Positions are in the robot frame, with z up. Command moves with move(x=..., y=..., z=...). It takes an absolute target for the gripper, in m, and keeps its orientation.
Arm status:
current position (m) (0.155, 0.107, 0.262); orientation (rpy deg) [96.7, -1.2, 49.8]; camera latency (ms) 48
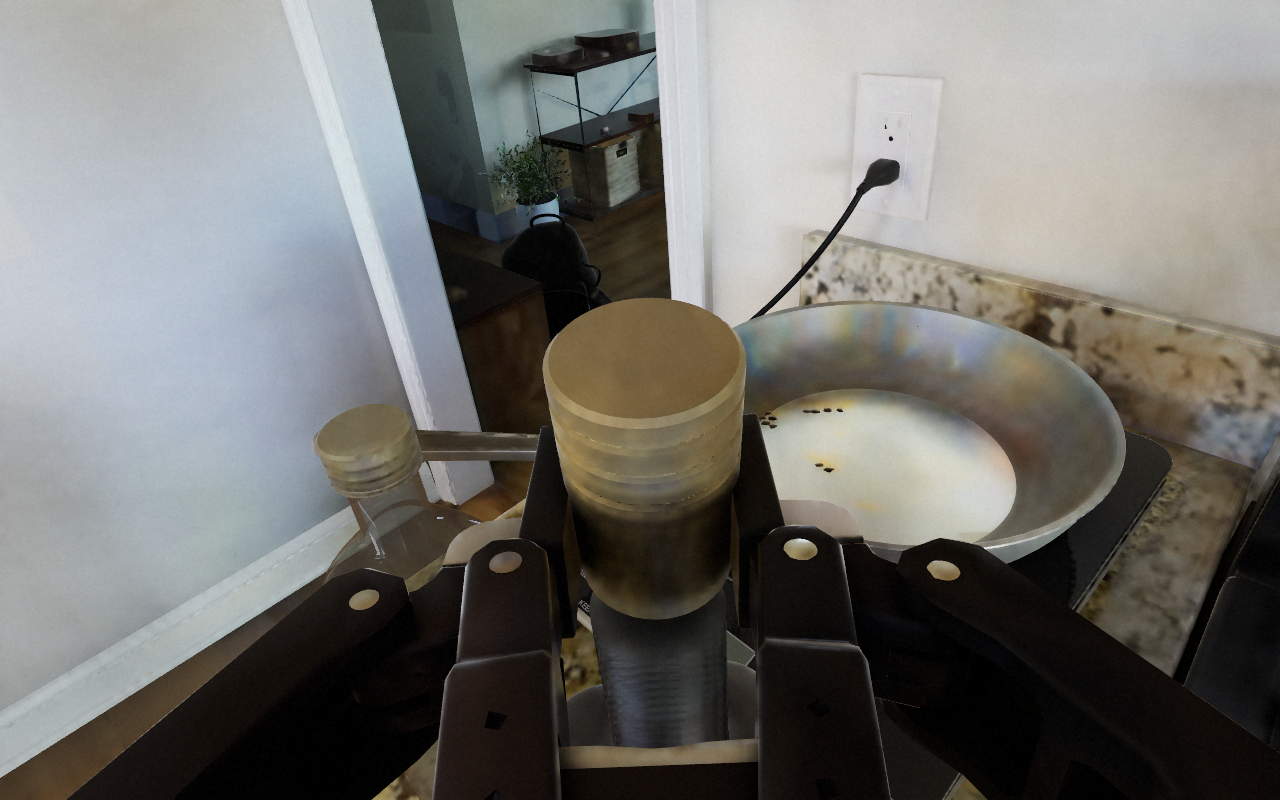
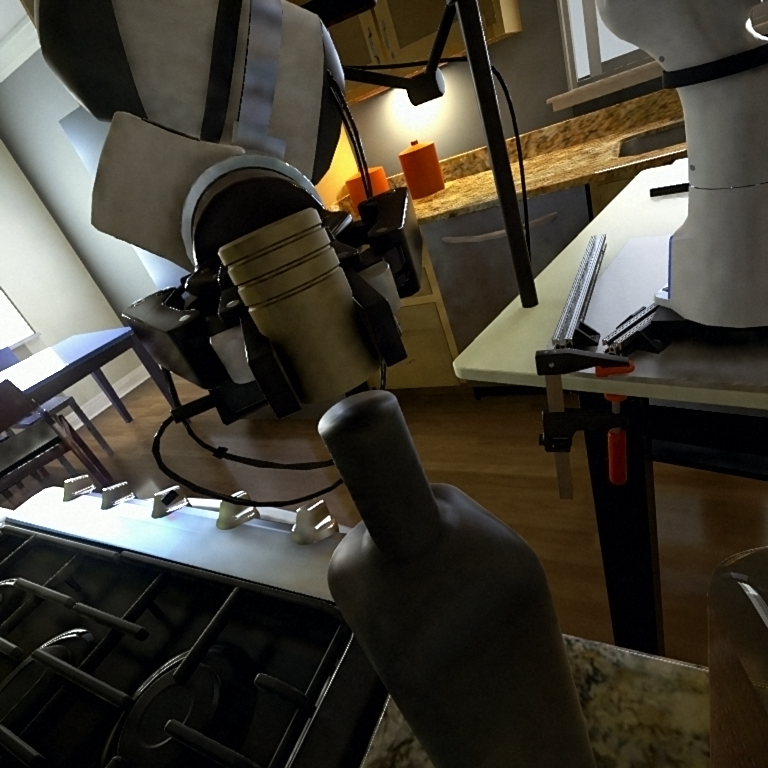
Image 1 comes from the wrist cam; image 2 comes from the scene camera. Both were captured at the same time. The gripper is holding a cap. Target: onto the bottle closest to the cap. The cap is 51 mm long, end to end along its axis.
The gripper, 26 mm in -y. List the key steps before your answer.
Now at (0.155, 0.107, 0.262)
Move by (0.000, -0.026, 0.000)
x: 0.155 + 0.000 = 0.155
y: 0.107 - 0.026 = 0.081
z: 0.262 + 0.000 = 0.262
Final answer: move(x=0.155, y=0.081, z=0.262)
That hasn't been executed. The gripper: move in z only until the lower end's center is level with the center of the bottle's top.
move(x=0.155, y=0.107, z=0.247)
